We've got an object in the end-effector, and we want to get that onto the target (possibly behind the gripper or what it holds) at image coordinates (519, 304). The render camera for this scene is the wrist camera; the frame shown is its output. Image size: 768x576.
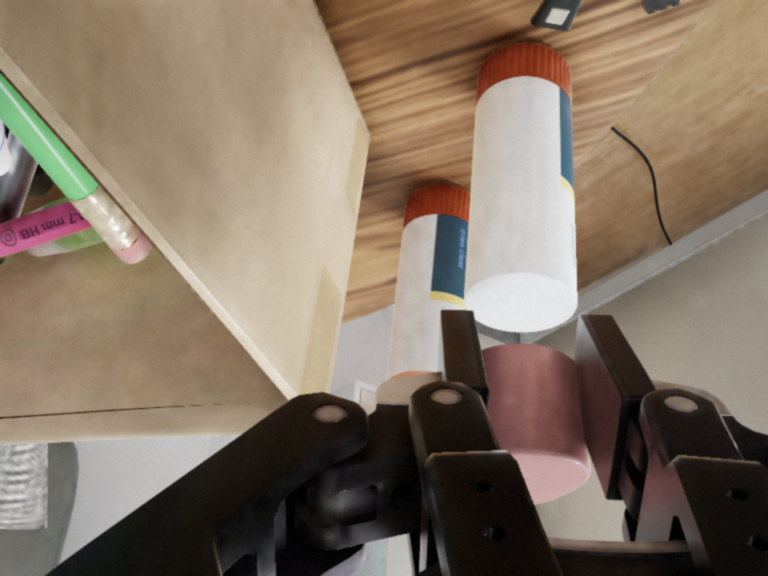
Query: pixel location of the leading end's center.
(517, 377)
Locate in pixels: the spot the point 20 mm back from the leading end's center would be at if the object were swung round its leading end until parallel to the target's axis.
(515, 462)
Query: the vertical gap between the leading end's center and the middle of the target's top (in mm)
20.9 mm
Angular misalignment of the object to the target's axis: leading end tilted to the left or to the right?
Left
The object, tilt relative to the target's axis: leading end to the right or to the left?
Left
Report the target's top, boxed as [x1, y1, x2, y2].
[464, 272, 577, 332]
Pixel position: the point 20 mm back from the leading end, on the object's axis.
(520, 459)
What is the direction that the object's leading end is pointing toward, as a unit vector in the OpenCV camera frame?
[0.07, -0.79, 0.61]
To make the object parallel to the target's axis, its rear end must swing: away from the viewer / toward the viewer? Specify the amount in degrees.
Away, 4°
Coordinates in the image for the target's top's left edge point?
(463, 303)
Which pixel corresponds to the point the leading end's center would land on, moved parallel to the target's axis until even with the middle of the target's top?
(518, 298)
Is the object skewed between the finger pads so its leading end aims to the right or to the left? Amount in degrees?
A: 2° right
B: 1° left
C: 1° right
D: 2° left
A
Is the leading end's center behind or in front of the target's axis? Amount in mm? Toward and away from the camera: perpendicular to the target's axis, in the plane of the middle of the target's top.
In front, 2.8 mm
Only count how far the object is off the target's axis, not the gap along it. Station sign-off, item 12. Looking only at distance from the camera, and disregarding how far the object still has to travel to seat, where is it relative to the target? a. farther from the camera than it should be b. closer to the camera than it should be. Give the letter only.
b
